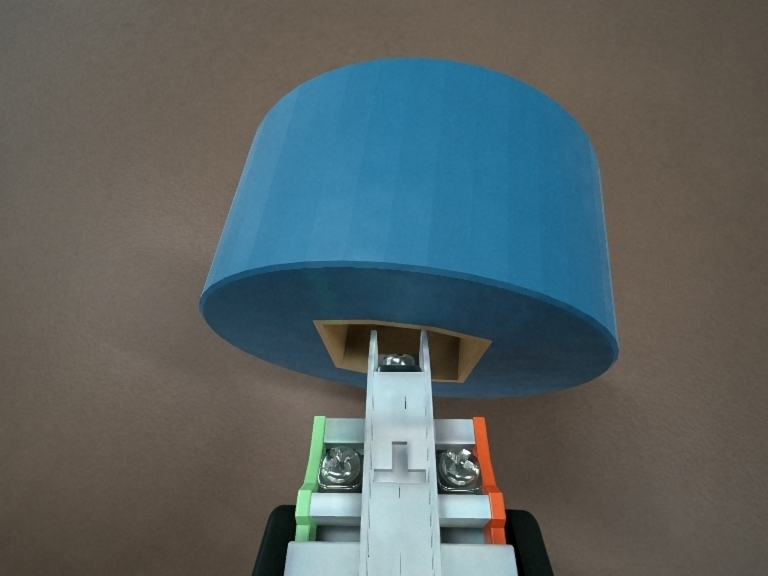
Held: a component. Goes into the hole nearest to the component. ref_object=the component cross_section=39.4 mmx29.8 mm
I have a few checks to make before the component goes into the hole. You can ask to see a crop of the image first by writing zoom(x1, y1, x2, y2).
zoom(180, 186, 570, 576)
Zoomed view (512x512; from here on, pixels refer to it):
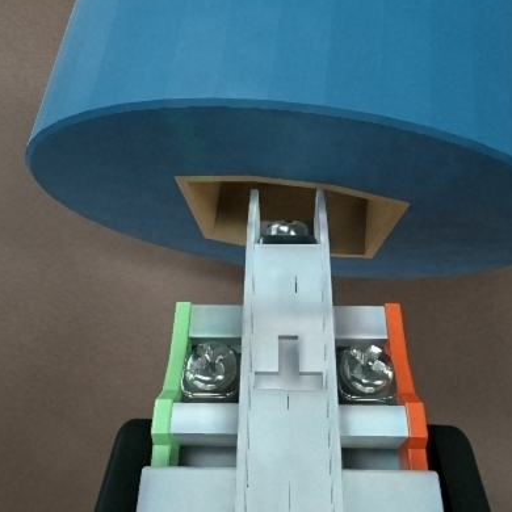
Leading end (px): (286, 240)
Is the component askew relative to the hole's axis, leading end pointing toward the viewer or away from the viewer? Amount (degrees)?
14 degrees away
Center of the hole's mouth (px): (288, 223)
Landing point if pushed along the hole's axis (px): (290, 210)
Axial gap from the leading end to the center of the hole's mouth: 0.52 cm
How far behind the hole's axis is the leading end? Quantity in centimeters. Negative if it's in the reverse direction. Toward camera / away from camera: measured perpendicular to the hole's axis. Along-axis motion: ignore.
-0.85
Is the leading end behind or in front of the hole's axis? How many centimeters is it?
0.85 cm in front
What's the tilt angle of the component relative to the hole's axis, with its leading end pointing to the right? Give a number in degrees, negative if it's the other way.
-6
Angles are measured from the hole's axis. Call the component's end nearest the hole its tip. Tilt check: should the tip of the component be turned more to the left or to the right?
right
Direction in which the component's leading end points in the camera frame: [0.02, -0.78, 0.63]
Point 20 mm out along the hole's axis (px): (275, 338)
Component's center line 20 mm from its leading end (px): (287, 366)
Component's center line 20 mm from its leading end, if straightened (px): (271, 370)
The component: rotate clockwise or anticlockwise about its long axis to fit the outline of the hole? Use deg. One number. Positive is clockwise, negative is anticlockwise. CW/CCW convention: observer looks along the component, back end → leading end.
+1
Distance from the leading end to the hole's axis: 0.85 cm
